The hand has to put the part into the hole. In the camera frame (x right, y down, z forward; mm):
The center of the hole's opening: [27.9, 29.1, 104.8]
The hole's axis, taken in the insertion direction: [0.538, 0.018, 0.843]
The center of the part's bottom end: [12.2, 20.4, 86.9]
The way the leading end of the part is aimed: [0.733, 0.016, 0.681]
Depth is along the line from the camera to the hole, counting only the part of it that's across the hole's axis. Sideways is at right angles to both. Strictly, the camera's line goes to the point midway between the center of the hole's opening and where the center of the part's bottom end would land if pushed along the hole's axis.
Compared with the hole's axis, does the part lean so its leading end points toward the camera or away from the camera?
toward

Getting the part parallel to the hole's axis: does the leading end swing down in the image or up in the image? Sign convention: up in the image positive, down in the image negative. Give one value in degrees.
7.9

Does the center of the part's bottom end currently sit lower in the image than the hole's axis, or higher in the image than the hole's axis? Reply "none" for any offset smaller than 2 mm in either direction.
higher
